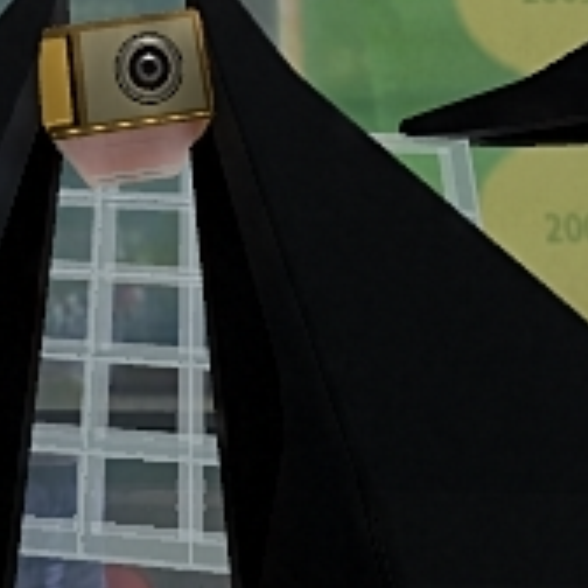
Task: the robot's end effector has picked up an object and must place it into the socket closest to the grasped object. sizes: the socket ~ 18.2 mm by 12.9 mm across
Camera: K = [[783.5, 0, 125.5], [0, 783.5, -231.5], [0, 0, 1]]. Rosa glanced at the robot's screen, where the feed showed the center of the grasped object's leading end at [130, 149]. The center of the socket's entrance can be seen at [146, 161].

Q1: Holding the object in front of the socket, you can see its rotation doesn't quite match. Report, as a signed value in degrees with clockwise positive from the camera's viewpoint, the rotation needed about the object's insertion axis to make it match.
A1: +9 degrees
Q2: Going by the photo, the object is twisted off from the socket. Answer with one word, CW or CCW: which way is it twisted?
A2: CCW
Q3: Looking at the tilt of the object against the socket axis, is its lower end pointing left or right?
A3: left
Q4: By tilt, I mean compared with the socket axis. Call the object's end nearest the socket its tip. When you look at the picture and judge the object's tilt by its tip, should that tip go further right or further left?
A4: The tip should go further right.
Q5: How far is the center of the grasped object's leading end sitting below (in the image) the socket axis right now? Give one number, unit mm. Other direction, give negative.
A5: 0
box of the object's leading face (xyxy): [82, 112, 179, 189]
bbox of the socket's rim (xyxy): [103, 127, 189, 196]
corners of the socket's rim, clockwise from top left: [106, 127], [188, 129], [189, 196], [103, 194]
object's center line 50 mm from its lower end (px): [128, 113]
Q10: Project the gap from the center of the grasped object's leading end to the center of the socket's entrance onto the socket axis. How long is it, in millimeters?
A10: Can't tell exactly when looking along the axis: about 16 to 36 mm. A side view would settle it.
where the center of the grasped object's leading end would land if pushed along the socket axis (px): [136, 160]
